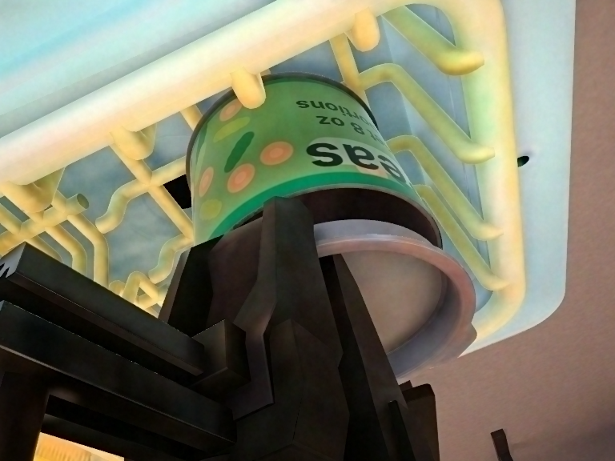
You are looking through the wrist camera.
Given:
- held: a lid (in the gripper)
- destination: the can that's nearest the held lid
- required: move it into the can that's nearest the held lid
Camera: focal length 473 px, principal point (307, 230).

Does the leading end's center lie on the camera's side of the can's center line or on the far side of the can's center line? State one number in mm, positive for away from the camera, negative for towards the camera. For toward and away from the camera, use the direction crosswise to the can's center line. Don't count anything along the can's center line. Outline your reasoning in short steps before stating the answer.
Leading end at (334, 304), can at (323, 284)
Gap along the axis ≈ 3.8 mm
Pushed straight in, it lands at (331, 293)
Its miss has a component of 10.1 px away from the camera
Scale that way ≈ 2.43 px/mm
Offset = 10.1 / 2.43 = 4.2 mm
So: +4.2

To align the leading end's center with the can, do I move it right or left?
Left

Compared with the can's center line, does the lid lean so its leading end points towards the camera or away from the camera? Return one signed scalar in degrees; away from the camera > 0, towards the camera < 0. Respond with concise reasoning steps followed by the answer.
If it were straight, the lid would be seen about 53° from end-on
It's seen about 53° from end-on
Its back end leans 53 - 53 = 0°
So: 0

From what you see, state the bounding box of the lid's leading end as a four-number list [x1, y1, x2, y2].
[218, 218, 446, 366]

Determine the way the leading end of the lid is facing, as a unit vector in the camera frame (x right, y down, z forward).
[-0.15, -0.68, 0.72]
